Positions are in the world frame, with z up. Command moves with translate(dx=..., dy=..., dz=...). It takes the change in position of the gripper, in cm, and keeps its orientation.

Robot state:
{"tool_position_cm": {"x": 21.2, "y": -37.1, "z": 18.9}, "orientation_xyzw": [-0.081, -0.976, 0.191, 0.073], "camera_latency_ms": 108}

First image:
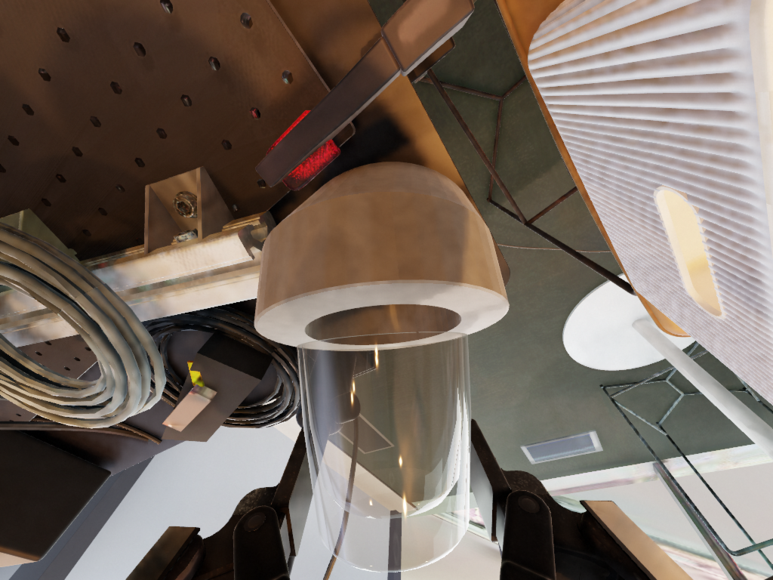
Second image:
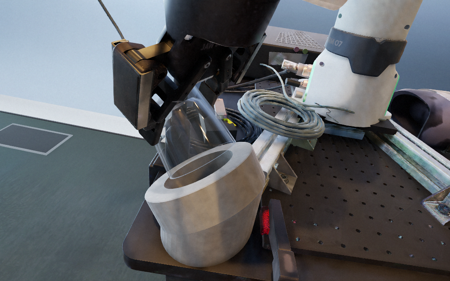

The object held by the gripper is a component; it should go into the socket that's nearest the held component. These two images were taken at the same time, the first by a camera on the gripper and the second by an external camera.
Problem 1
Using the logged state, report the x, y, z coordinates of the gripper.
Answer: {"x": 21.2, "y": -37.1, "z": 18.9}
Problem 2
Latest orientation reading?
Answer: [-0.081, -0.976, 0.191, 0.073]
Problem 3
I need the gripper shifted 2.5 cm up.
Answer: translate(dx=0.0, dy=0.0, dz=2.5)
